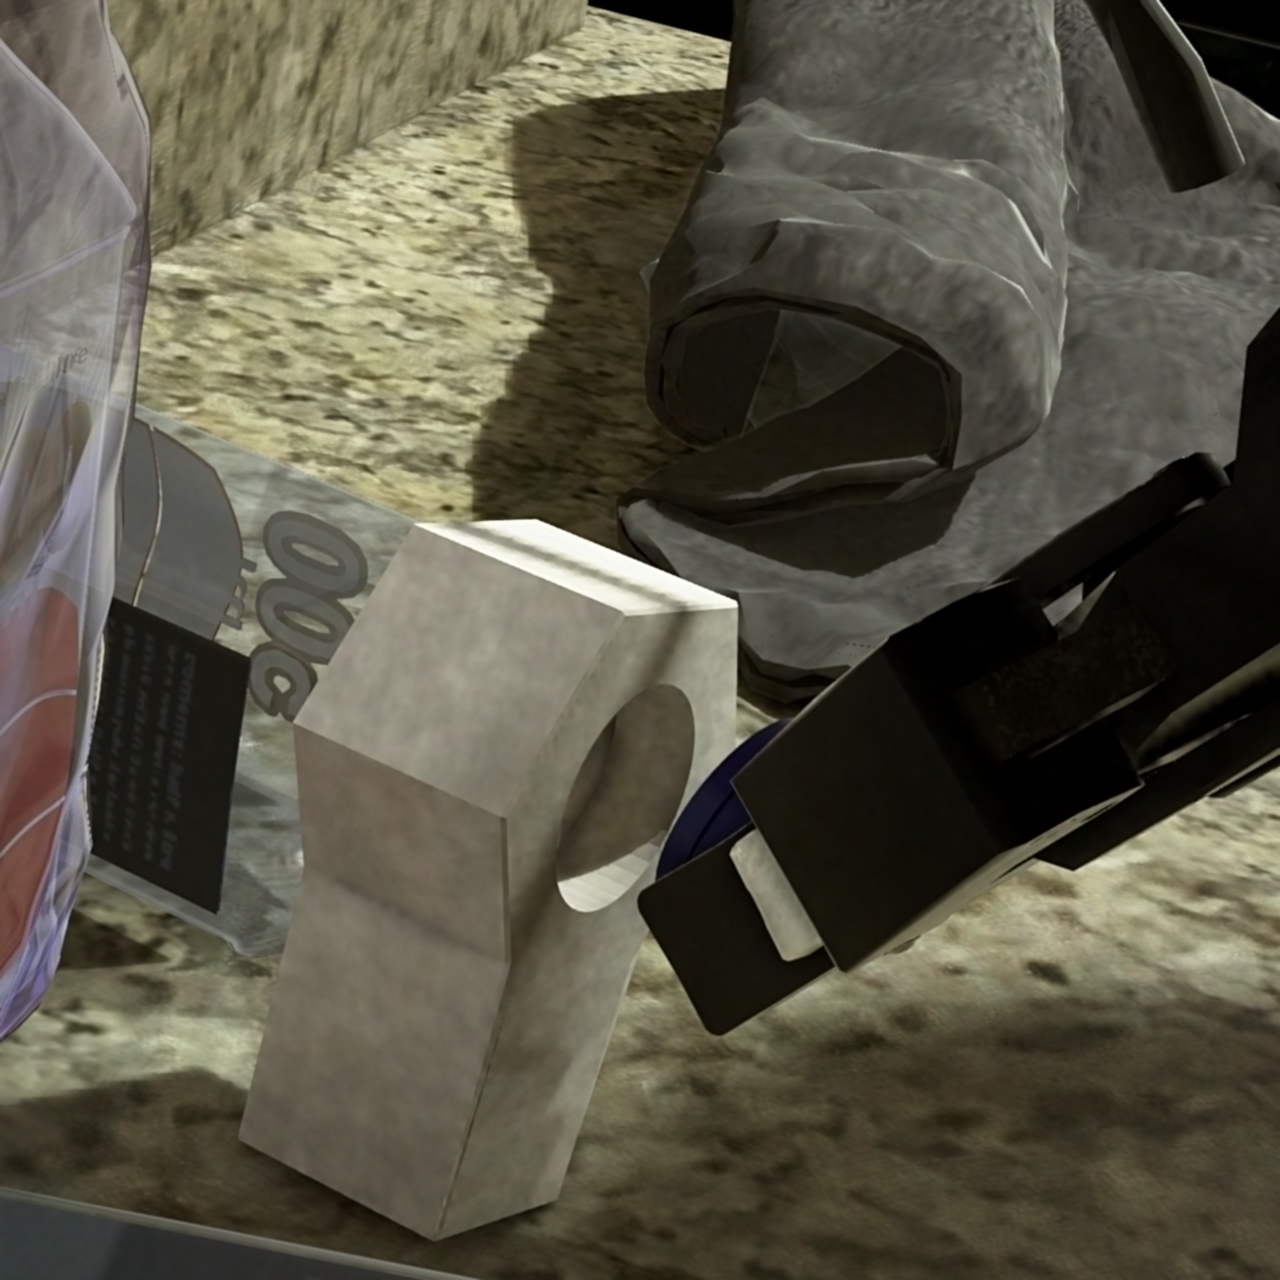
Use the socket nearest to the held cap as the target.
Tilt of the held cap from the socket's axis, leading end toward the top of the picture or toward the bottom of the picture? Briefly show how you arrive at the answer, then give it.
Leading end at [735, 812]
10 mm back along its center line: [788, 854]
If it were straight, that would be at [796, 839]
The difference has a component of 17.7 px toward the bottom of the picture
At about 7.37 px/mm, that's 17.7 / 7.37 = 2.4 mm
Its rear end leans asin(2.4 / 10) = 14° that way, so its leading end points toward the top of the picture
Answer: Up
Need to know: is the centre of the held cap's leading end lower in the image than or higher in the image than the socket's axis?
Higher
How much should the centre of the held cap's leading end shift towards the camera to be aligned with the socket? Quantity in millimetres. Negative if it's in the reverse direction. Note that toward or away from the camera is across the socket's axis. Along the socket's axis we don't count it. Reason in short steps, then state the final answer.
Leading end at [735, 812], socket at [626, 798]
Gap along the axis ≈ 13.0 mm
Pushed straight in, it lands at [657, 777]
Its miss has a component of 19.4 px further from the camera
Scale that way ≈ 3.16 px/mm
Offset = 19.4 / 3.16 = 6.1 mm
Answer: +6.1
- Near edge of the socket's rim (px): [576, 776]
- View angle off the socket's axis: 64°
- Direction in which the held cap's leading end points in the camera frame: [-0.72, -0.56, 0.41]
